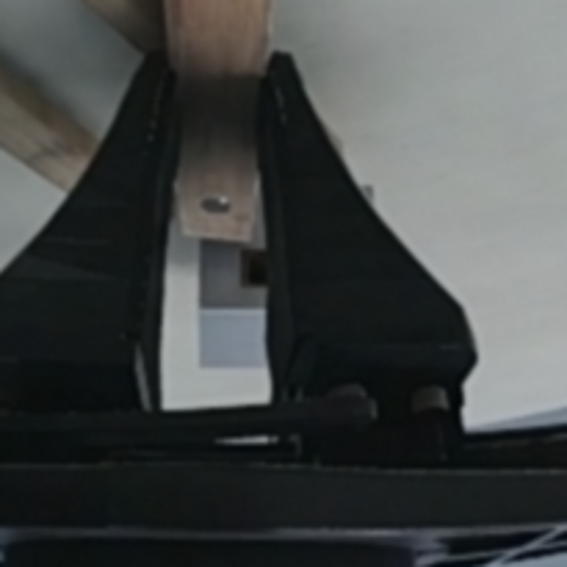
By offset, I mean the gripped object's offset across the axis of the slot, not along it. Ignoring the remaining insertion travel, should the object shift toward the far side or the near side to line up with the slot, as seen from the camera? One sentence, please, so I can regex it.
It should shift toward the near side.
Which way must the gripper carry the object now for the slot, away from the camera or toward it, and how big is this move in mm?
Toward the camera, 6 mm.
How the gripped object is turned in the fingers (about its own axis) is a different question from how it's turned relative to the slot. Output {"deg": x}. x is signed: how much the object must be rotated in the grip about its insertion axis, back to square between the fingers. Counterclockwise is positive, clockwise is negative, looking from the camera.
{"deg": 7}
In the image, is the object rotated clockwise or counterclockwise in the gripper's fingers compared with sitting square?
clockwise
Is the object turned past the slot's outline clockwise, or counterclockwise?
clockwise
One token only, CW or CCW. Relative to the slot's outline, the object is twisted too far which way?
CW
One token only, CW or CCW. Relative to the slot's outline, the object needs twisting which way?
CCW
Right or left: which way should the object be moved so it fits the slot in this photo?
right
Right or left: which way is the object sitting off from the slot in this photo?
left
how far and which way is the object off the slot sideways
19 mm left
